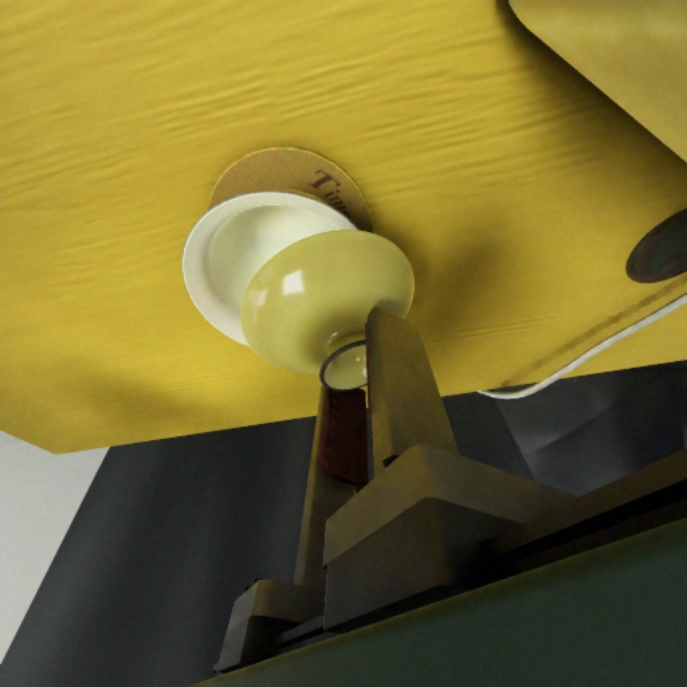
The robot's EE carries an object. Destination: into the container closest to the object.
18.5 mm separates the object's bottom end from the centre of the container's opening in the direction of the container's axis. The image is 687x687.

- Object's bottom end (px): x=332, y=312
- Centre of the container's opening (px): x=285, y=291
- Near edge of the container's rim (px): x=285, y=196
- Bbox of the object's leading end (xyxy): [240, 228, 412, 369]
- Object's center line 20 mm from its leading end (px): x=347, y=346
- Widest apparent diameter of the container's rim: 192 px
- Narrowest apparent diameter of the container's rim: 152 px
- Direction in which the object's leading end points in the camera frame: [-0.31, -0.72, 0.62]
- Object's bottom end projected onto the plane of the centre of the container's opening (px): x=331, y=286
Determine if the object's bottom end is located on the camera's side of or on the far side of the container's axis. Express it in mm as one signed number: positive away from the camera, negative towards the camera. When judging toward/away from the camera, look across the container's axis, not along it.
-5.3
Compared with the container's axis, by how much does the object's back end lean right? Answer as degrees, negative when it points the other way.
16
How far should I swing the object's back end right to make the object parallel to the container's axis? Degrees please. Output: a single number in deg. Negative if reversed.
-16
